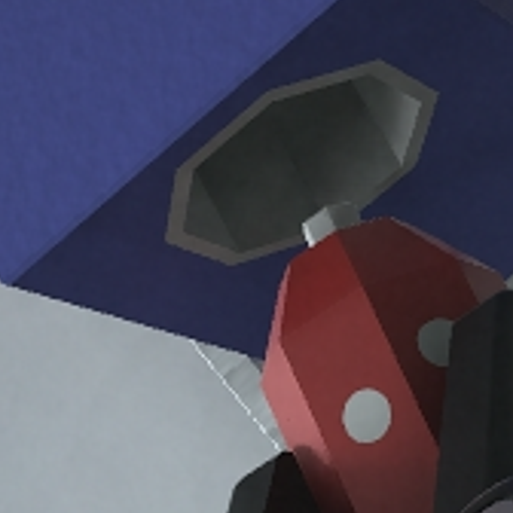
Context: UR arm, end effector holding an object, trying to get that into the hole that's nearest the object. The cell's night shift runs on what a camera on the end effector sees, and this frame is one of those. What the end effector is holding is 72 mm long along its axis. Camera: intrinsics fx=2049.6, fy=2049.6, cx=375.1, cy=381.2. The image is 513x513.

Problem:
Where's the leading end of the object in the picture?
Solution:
[328, 217]
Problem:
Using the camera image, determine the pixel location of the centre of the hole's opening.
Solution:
[302, 167]
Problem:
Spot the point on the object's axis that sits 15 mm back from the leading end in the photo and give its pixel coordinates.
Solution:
[393, 358]
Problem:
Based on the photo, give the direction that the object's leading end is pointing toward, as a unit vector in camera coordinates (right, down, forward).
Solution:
[-0.40, -0.86, 0.31]
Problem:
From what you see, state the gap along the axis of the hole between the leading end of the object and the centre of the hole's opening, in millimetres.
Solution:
4.2
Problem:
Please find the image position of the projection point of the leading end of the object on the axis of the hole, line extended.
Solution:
[322, 203]
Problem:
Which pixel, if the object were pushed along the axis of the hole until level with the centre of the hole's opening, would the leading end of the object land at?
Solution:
[307, 181]
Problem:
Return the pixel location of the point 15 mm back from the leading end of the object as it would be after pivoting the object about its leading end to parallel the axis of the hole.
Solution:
[402, 347]
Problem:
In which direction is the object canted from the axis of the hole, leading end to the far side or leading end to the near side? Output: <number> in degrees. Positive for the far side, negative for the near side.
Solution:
-5
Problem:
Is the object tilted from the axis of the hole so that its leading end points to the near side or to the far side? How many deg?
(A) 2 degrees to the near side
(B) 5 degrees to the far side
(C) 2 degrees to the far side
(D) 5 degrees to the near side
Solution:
D
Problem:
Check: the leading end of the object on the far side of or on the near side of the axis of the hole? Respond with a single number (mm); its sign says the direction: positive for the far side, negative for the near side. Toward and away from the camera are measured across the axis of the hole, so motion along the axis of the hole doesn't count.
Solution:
2.8
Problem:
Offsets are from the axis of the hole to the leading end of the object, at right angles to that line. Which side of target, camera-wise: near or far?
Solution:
Far.
